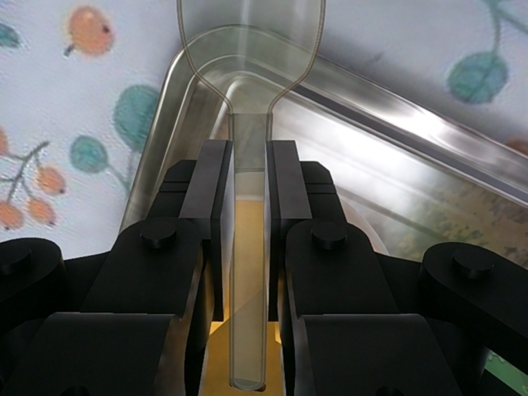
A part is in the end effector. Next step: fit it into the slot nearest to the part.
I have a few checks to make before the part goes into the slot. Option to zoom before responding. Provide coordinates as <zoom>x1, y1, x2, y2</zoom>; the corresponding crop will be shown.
<zoom>170, 286, 280, 396</zoom>
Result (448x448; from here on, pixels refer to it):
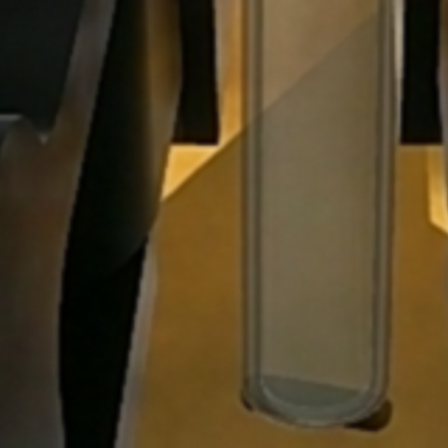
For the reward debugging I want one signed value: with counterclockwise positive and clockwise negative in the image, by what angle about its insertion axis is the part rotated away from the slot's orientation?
12°
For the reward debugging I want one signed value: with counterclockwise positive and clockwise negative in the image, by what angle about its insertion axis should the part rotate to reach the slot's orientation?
-12°
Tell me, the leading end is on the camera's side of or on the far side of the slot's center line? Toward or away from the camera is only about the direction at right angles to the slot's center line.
Camera's side
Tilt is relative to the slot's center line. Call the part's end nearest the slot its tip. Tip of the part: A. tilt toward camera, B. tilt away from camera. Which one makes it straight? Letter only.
B
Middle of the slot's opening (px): (315, 401)
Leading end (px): (315, 425)
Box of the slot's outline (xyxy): [240, 373, 391, 432]
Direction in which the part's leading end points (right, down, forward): [-0.02, 0.89, 0.45]
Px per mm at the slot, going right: 12.6
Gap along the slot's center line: 6 mm
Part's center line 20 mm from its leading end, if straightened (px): (319, 238)
